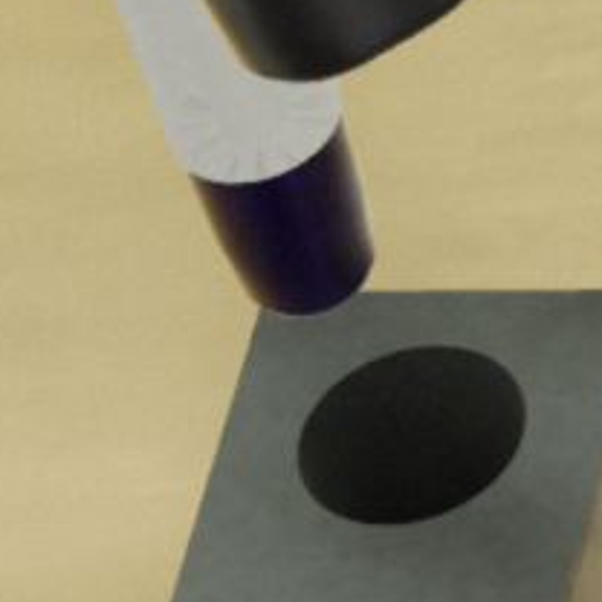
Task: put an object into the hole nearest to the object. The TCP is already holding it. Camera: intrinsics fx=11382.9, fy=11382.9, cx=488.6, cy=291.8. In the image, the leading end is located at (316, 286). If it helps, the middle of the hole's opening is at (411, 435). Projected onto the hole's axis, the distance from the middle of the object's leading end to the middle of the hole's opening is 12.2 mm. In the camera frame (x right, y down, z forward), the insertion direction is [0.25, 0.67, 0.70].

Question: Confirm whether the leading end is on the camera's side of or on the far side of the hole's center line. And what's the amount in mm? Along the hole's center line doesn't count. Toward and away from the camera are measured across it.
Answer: 2.2 mm to the far side
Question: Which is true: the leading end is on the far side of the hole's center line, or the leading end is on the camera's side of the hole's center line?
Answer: far side
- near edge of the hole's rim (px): (442, 514)
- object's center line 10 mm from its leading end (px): (274, 169)
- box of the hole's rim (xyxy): [297, 346, 525, 525]
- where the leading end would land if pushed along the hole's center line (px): (369, 423)
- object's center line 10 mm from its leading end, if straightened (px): (271, 171)
